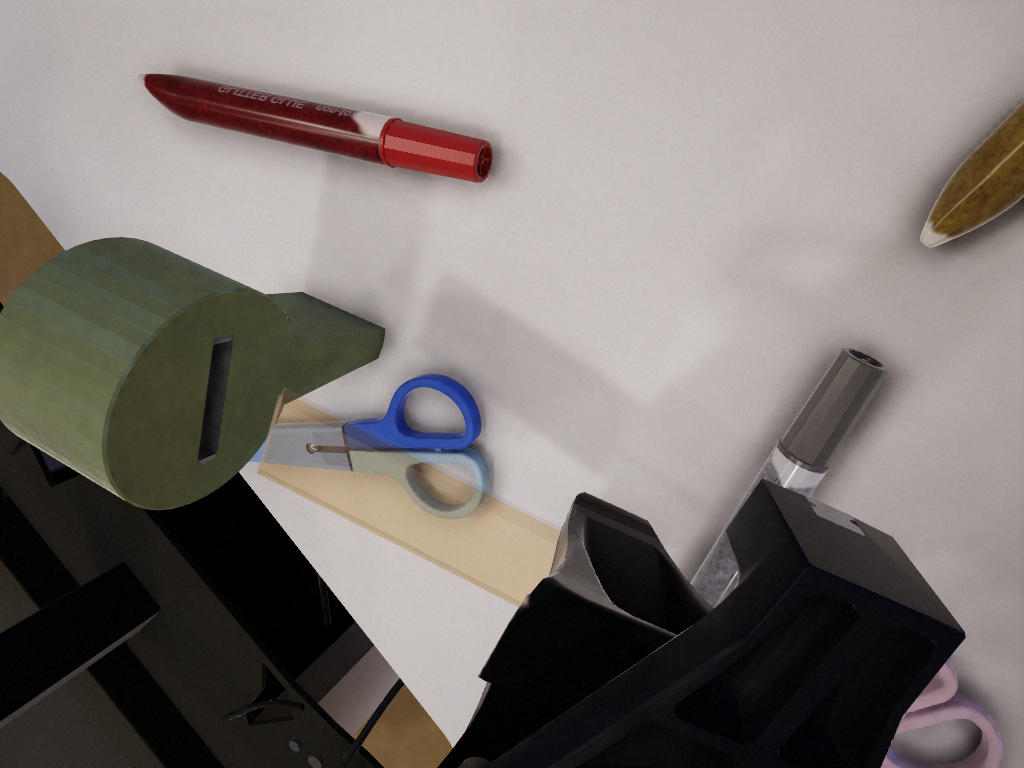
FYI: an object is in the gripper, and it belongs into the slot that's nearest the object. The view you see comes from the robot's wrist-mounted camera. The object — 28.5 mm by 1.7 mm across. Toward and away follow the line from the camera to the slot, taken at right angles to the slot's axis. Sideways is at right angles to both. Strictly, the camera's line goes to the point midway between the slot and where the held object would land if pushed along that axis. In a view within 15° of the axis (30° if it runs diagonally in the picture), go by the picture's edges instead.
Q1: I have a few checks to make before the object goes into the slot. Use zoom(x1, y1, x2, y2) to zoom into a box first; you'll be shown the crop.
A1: zoom(90, 220, 620, 750)
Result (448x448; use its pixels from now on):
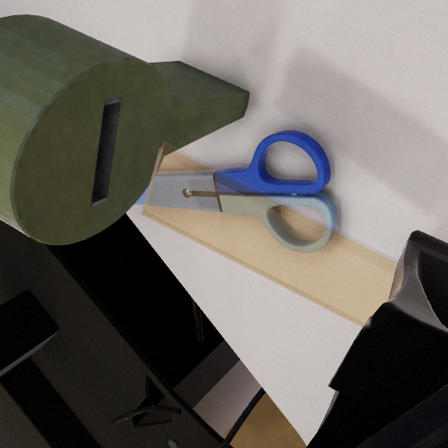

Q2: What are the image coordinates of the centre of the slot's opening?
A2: [105, 153]

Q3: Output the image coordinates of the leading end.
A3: [151, 178]

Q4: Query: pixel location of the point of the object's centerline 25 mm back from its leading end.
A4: [222, 214]

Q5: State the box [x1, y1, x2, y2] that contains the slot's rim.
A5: [91, 101, 120, 203]

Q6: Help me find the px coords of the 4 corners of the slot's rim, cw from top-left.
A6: [104, 105], [120, 101], [106, 197], [91, 203]

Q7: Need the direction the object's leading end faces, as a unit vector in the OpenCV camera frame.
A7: [-0.89, -0.45, 0.04]

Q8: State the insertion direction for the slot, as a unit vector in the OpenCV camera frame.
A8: [-0.88, -0.39, 0.26]

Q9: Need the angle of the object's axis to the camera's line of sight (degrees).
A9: 72

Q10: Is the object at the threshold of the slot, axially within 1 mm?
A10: No

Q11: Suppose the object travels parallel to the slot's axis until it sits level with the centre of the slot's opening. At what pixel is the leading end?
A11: [128, 166]

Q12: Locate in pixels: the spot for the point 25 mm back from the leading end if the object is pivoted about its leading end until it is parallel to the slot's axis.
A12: [216, 212]

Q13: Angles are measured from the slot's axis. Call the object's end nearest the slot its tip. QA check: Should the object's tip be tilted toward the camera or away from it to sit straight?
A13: The tip should be tilted 13° away from the camera.

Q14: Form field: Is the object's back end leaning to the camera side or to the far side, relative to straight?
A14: The back end leans 13° to the far side.

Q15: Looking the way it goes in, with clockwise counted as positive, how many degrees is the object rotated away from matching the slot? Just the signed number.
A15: -4

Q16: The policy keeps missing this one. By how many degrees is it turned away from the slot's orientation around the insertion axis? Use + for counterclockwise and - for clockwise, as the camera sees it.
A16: 4°

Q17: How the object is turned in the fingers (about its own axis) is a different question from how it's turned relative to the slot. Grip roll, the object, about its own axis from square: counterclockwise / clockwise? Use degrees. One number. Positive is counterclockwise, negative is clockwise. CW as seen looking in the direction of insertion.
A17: 4

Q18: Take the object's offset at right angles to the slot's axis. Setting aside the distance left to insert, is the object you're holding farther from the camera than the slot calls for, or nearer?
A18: Farther

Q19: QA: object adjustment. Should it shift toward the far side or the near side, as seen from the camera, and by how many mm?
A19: Near side, 13.4 mm

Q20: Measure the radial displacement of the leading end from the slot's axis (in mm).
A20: 13.4
